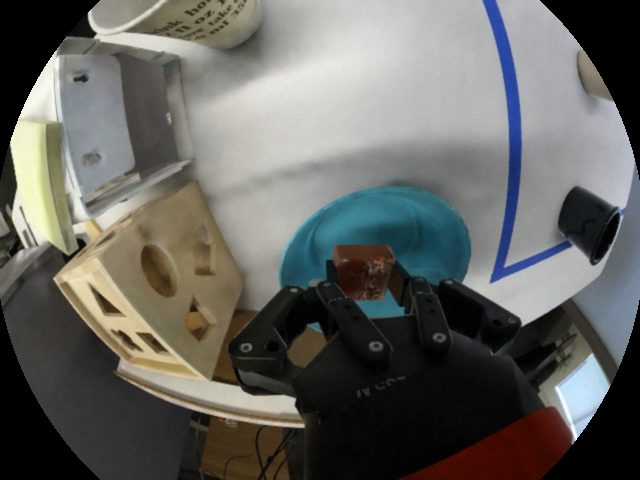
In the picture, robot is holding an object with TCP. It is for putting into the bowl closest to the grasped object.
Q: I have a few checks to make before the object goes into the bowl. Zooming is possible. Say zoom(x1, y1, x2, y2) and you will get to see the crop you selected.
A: zoom(160, 0, 540, 380)
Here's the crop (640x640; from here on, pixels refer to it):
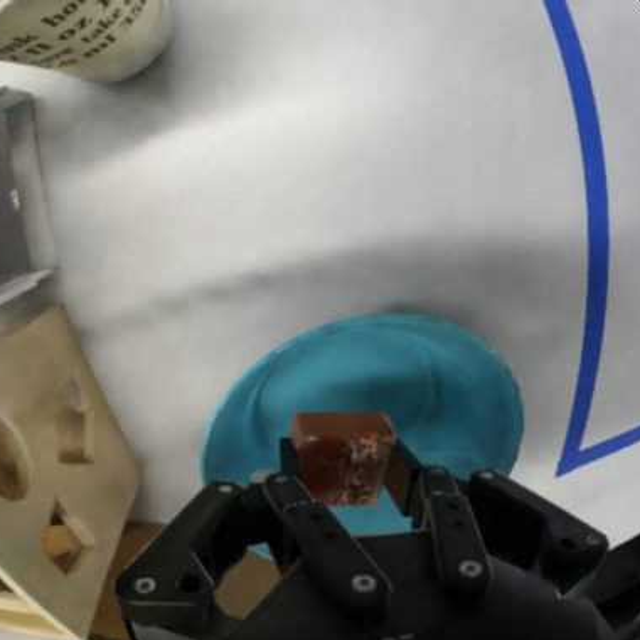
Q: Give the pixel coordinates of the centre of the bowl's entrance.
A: (372, 478)
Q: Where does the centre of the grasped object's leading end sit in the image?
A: (334, 451)
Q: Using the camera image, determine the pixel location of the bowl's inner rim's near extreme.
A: (334, 325)
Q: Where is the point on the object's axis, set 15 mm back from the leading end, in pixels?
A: (339, 472)
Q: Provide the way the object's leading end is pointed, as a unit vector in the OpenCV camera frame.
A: [-0.01, -0.51, 0.86]
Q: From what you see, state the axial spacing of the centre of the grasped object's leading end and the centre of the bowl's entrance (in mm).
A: 3.1 mm
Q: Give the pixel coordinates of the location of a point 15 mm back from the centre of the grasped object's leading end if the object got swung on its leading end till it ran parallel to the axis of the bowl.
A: (339, 473)
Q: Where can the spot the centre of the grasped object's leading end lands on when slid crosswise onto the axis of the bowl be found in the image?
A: (373, 482)
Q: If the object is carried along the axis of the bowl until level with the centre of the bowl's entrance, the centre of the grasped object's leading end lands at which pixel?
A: (333, 447)
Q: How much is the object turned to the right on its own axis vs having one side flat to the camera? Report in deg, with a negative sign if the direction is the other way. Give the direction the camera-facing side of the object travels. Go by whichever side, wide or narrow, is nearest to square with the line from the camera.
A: 17
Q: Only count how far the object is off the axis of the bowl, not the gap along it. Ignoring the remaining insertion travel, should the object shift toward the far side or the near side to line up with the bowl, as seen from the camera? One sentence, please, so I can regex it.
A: It should shift toward the far side.
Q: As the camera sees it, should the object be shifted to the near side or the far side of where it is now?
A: the far side
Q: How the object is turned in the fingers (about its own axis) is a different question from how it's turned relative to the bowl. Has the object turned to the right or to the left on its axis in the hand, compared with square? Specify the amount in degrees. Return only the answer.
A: Right, 1°
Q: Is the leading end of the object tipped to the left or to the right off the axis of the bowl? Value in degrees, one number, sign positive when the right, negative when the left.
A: -1
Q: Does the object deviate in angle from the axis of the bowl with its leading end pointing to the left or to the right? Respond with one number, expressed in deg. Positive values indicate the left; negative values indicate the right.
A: 1
